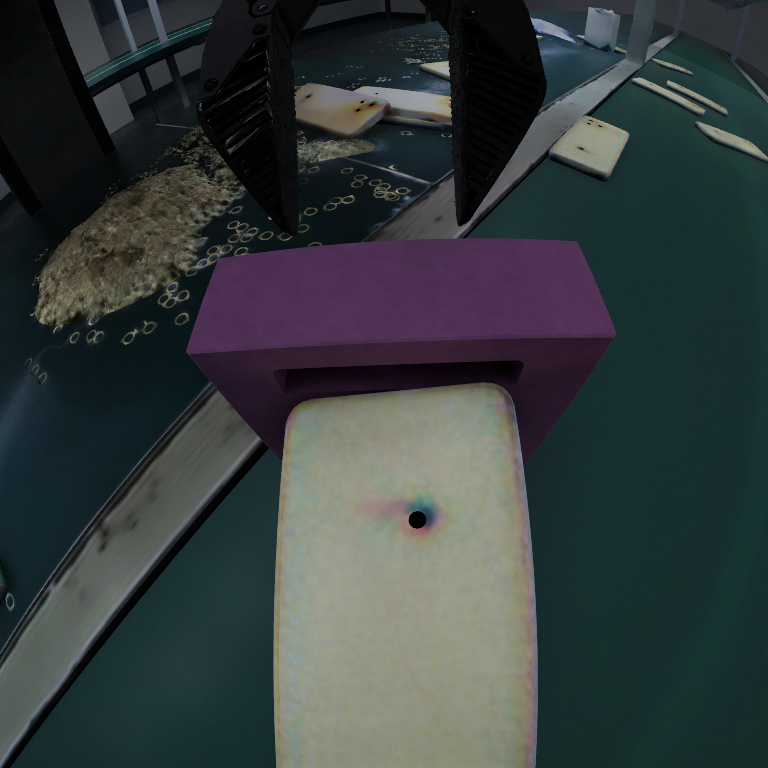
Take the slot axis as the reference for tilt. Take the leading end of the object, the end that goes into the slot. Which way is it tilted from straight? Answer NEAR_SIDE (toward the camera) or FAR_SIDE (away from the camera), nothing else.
NEAR_SIDE

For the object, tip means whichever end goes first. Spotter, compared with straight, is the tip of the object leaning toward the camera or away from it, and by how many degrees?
Toward the camera, 2°

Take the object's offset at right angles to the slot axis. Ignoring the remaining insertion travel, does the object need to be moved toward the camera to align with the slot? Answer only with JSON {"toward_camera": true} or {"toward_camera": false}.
{"toward_camera": true}

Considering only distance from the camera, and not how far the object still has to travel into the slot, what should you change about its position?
Move it closer to the camera

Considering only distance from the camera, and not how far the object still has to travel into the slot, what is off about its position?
It is too far from the camera

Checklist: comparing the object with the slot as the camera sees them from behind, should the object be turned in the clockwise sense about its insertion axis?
Yes

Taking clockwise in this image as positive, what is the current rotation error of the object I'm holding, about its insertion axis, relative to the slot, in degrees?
-7°

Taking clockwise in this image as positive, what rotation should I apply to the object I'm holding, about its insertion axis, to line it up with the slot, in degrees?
+7°
